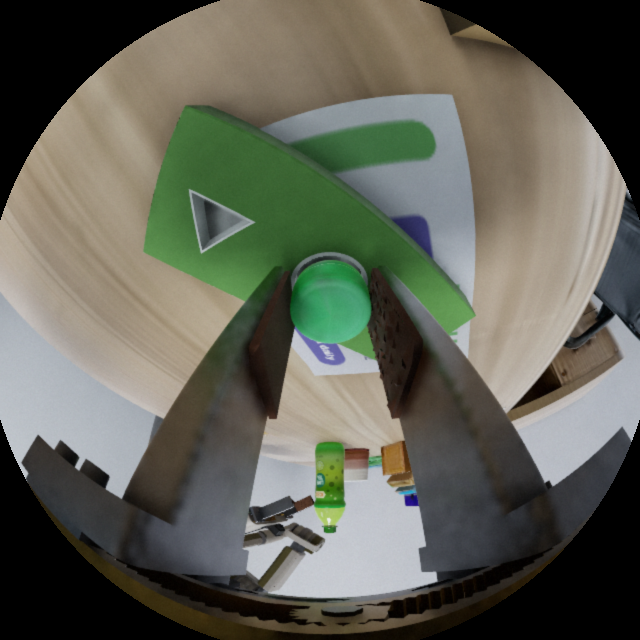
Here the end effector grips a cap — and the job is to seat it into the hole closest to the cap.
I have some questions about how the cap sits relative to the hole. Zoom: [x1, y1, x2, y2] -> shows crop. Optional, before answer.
[280, 200, 410, 330]
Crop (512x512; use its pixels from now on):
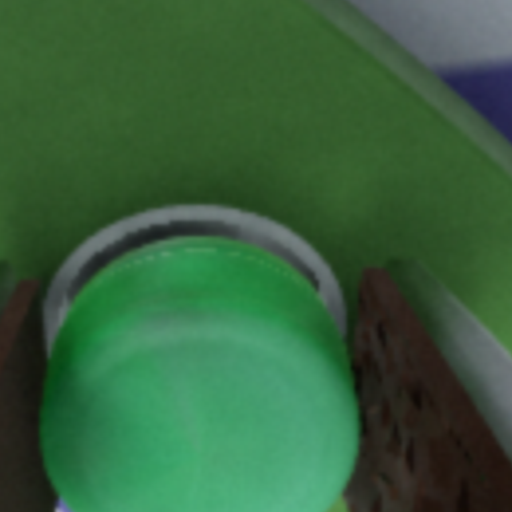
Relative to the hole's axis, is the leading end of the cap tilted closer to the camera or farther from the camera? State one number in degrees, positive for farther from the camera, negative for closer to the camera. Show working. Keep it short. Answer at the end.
If it were straight, the cap would be seen about 42° from end-on
It's seen about 31° from end-on
Its tail end leans 42 - 31 = 11° closer to the camera, so its leading end points farther from the camera
=> 11
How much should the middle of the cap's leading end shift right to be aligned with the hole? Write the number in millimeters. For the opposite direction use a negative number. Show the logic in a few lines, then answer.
Leading end at (198, 366), hole at (194, 334)
Gap along the axis ≈ 9.8 mm
Pushed straight in, it lands at (196, 307)
Its miss has a component of 2.7 px right
Scale that way ≈ 8.93 px/mm
Offset = 2.7 / 8.93 = 0.3 mm
=> -0.3
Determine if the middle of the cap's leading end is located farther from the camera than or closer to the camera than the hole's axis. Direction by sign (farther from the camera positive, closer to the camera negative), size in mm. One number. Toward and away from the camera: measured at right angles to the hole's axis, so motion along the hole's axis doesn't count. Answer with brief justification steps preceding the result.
Leading end at (198, 366), hole at (194, 334)
Gap along the axis ≈ 9.8 mm
Pushed straight in, it lands at (196, 307)
Its miss has a component of 27.3 px closer to the camera
Scale that way ≈ 6.9 px/mm
Offset = 27.3 / 6.9 = 4.0 mm
=> -4.0
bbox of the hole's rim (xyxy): [58, 220, 329, 429]
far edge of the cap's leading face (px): (201, 477)
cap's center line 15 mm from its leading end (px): (200, 453)
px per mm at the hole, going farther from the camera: 6.7
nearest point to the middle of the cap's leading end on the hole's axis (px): (196, 394)
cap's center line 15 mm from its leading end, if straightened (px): (201, 476)
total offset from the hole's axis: 4.0 mm
